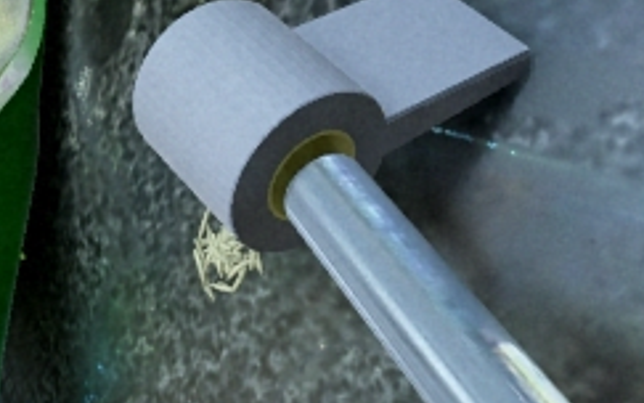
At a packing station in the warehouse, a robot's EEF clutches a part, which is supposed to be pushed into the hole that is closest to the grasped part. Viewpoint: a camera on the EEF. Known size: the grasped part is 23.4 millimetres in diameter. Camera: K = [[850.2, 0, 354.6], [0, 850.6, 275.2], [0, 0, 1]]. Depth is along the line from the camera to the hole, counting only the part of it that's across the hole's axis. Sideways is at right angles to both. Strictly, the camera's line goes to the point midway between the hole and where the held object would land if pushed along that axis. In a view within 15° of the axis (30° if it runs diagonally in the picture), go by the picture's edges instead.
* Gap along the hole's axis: 14 mm
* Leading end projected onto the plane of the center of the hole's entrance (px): [292, 160]
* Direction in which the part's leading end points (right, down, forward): [-0.49, -0.63, 0.61]

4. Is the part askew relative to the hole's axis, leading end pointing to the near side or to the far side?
Far side

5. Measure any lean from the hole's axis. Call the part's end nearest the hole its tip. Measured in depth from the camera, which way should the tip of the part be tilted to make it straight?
Toward the camera
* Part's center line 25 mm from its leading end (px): [370, 248]
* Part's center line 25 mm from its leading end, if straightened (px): [383, 248]
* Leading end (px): [323, 190]
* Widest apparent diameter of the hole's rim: 100 px
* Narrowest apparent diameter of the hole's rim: 57 px
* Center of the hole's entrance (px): [312, 176]
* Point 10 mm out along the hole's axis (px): [334, 196]

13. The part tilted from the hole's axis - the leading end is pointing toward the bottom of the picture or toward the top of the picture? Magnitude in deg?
5° up

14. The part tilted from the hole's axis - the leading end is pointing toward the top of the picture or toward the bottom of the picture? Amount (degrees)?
5° up

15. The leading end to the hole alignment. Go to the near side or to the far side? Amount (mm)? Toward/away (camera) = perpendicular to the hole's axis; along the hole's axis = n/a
12 mm to the far side

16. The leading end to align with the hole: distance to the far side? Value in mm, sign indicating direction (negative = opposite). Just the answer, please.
12
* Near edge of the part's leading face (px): [300, 168]
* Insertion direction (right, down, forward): [-0.62, -0.62, 0.47]
